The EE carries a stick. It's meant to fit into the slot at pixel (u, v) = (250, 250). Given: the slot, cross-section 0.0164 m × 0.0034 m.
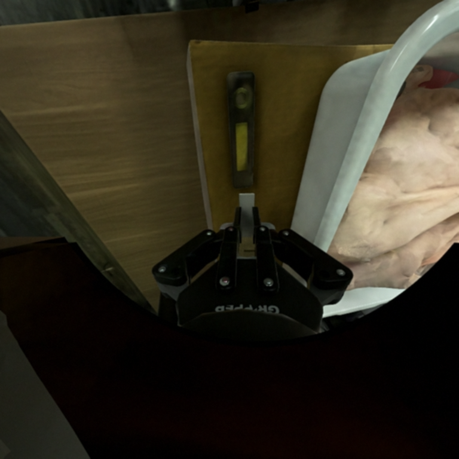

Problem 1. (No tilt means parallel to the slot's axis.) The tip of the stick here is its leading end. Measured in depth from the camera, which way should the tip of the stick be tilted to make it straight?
Away from the camera
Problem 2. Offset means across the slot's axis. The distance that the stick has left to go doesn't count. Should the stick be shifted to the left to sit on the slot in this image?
No
